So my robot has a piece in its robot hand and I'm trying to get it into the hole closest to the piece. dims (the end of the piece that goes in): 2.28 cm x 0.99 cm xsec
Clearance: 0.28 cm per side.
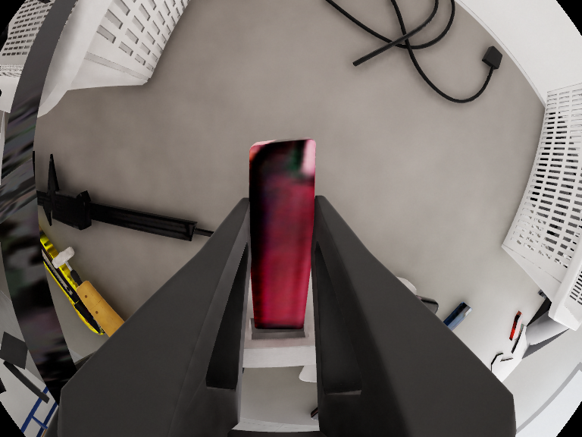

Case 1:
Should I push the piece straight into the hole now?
No. Tilt the piece's tail end 6° away from the camera, pivoting on its leading end. Turn it 3° counterclockwise, as seen from its tail end. Then guide it straight in.
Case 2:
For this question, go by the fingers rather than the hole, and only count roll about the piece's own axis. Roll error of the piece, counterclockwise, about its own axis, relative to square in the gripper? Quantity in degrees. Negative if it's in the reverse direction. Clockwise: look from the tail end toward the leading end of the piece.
0
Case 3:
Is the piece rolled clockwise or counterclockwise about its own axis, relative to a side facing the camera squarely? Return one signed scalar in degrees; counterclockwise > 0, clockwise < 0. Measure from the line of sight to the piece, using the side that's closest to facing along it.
0
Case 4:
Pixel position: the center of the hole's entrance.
(278, 327)
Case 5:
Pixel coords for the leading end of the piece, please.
(278, 322)
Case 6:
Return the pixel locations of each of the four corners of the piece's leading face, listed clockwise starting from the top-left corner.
(256, 314), (301, 315), (303, 330), (254, 329)
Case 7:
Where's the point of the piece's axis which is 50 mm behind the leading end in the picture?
(278, 229)
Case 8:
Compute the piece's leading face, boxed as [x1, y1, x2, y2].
[254, 314, 303, 330]
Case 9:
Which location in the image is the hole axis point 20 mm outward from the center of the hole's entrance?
(276, 295)
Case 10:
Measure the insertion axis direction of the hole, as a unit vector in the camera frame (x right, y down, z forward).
[0.00, 0.95, 0.30]
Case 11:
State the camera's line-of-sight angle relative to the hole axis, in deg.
46°
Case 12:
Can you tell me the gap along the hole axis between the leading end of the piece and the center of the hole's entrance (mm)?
3.3 mm
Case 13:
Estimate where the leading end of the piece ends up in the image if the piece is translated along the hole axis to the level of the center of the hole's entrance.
(279, 327)
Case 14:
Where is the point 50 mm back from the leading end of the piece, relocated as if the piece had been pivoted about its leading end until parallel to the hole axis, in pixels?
(276, 223)
